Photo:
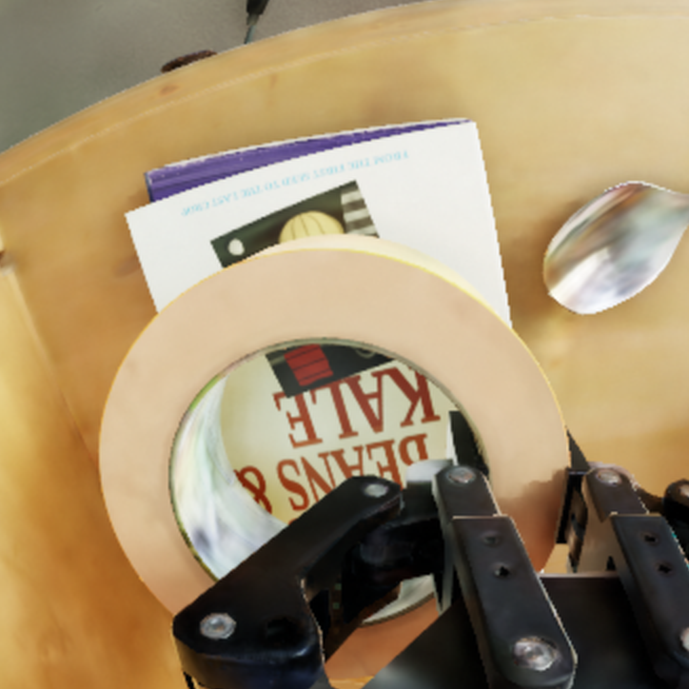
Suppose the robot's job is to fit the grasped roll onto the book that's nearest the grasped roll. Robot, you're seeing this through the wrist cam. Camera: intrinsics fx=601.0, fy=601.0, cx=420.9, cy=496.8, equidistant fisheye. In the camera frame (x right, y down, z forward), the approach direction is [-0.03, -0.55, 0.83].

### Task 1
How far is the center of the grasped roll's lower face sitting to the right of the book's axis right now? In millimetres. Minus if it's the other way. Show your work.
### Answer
Leading end at [339, 430], book at [362, 430]
Gap along the axis ≈ 9.6 mm
Pushed straight on, it lands at [342, 416]
Its miss has a component of 22.1 px left
Scale that way ≈ 3.09 px/mm
Offset = 22.1 / 3.09 = 7.2 mm
Answer: -7.2

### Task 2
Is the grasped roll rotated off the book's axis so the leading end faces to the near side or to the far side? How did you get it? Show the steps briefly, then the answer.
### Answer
If it were straight, the grasped roll would be seen about 28° from end-on
It's seen about 22° from end-on
Its rear end leans 28 - 22 = 6° to the near side, so its leading end points to the far side
Answer: Far side

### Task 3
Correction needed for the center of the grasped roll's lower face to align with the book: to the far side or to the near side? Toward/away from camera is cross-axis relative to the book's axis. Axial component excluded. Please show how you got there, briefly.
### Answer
Leading end at [339, 430], book at [362, 430]
Gap along the axis ≈ 9.6 mm
Pushed straight on, it lands at [342, 416]
Its miss has a component of 10.0 px to the near side
Scale that way ≈ 2.75 px/mm
Offset = 10.0 / 2.75 = 3.6 mm
Answer: Far side
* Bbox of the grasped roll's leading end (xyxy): [158, 235, 530, 586]
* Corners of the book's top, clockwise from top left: [121, 214], [477, 116], [547, 597], [295, 638]
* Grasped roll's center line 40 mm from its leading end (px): [326, 490]
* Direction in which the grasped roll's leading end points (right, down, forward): [-0.04, -0.47, 0.88]
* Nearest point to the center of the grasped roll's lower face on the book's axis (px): [360, 444]
